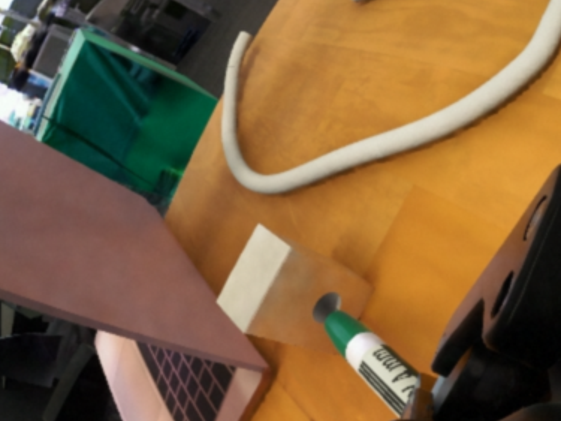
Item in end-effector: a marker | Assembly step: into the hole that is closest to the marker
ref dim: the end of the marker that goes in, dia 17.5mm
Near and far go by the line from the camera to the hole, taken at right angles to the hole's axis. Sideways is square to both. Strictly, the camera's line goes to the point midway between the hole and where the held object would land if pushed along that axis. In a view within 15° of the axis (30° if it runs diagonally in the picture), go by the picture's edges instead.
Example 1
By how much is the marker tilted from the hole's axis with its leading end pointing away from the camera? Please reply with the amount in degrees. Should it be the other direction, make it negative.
21
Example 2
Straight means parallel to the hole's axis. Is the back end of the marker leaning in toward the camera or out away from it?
toward
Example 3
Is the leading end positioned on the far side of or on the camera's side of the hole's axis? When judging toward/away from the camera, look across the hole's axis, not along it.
Camera's side
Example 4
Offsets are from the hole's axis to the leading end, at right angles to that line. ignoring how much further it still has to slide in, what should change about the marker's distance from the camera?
make it farther
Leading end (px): (336, 322)
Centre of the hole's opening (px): (327, 307)
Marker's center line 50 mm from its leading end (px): (379, 367)
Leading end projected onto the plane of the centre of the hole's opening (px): (321, 310)
